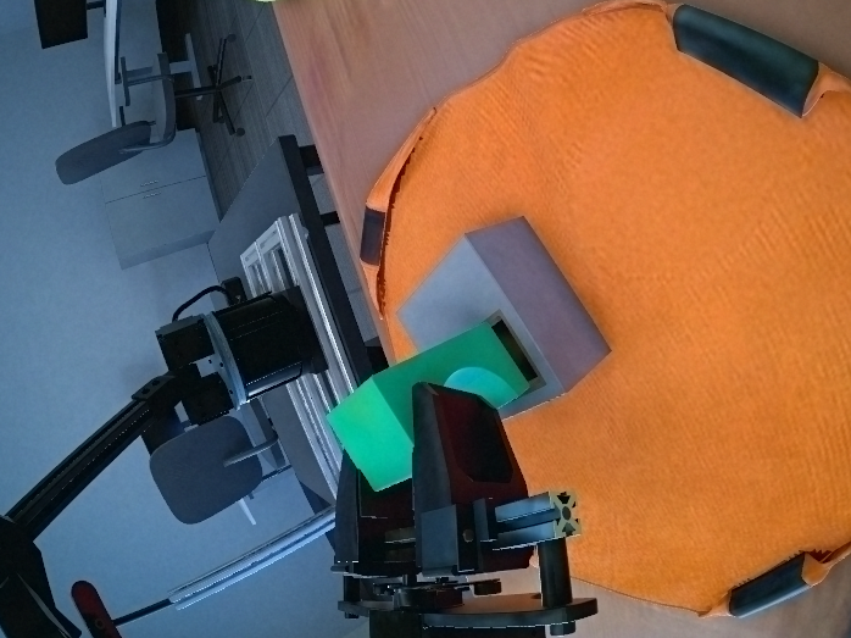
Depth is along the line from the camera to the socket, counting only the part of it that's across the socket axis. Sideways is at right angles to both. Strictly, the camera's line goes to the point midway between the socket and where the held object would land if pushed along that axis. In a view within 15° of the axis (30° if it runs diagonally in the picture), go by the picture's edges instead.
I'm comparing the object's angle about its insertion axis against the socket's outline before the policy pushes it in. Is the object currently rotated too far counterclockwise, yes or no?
Yes.
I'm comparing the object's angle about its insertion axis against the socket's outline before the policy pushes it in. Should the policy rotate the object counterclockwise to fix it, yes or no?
No.
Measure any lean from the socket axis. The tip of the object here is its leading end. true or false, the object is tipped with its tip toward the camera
false
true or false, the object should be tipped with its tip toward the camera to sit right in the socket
true
